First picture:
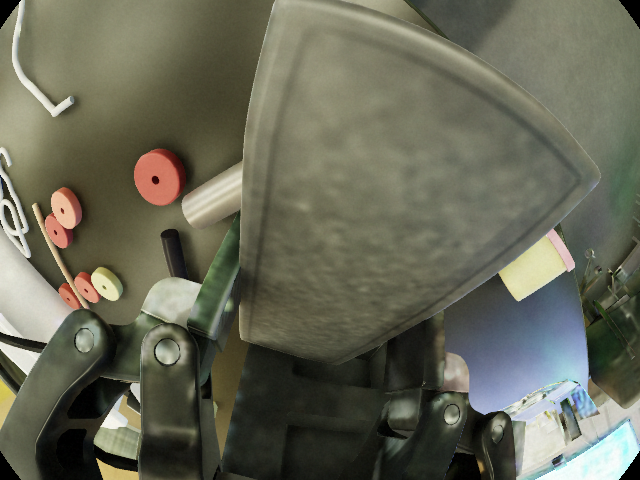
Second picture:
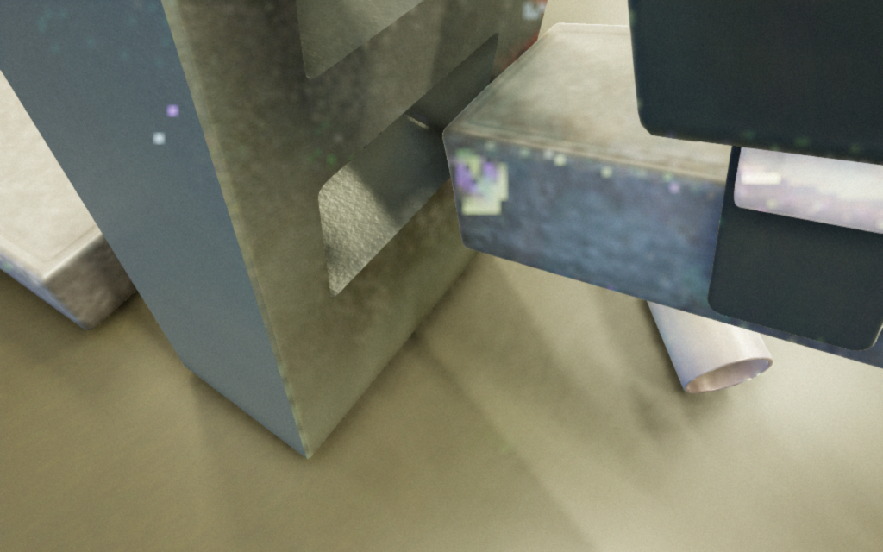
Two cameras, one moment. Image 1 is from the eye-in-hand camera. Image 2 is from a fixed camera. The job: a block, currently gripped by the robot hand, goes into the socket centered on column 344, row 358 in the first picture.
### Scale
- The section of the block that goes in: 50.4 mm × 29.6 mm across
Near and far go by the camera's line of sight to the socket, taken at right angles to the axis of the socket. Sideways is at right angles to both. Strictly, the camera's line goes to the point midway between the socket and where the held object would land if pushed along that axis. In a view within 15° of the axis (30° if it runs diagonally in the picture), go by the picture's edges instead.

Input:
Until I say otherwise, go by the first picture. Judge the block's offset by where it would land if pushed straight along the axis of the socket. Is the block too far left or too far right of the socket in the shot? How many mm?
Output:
Left, 30 mm
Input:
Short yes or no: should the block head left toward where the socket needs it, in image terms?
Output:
No
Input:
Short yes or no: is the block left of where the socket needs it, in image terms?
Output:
Yes
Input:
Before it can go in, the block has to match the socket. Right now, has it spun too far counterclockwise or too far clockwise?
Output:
clockwise
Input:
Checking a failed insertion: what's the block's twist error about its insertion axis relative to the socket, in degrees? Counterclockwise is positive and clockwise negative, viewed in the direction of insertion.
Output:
-2°
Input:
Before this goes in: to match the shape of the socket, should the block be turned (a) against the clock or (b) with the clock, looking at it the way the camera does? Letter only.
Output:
a
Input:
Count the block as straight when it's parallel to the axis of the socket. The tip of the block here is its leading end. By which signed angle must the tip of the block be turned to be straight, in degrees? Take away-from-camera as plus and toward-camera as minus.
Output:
-19°
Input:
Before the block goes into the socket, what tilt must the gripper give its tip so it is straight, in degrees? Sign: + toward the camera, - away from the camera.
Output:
+19°
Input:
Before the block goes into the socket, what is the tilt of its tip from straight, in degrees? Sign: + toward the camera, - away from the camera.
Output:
-19°
